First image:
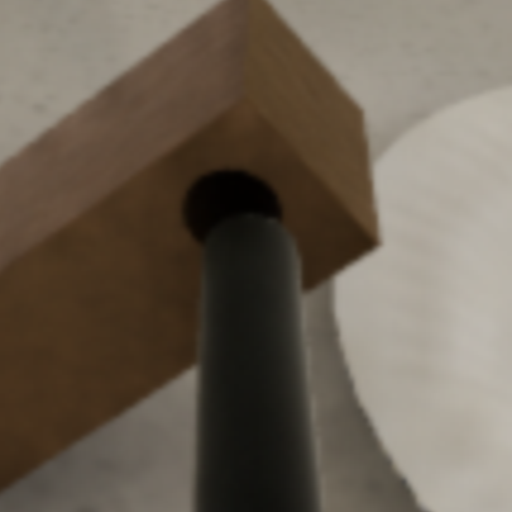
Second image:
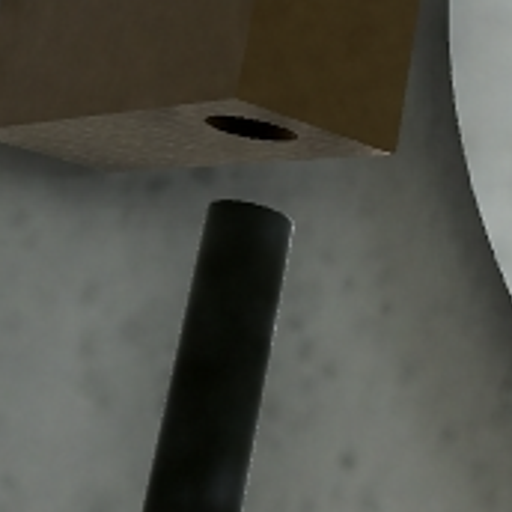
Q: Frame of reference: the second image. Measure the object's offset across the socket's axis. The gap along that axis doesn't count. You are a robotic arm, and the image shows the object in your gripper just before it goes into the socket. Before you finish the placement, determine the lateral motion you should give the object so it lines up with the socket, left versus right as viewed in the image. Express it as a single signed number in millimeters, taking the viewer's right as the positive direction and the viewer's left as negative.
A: -1.8 mm
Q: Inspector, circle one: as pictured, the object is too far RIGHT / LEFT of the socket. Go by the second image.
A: Right
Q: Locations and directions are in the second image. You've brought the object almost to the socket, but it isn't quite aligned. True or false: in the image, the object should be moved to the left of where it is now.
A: True
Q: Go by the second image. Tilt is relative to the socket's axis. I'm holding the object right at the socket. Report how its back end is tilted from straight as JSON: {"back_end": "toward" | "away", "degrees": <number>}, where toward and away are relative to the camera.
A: {"back_end": "toward", "degrees": 7}
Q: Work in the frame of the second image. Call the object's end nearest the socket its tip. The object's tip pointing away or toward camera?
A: away
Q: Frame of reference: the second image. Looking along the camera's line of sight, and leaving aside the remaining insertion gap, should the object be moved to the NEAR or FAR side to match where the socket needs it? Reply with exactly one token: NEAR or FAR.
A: FAR
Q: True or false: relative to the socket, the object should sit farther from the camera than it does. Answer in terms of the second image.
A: True
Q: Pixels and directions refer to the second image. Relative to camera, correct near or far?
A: Far
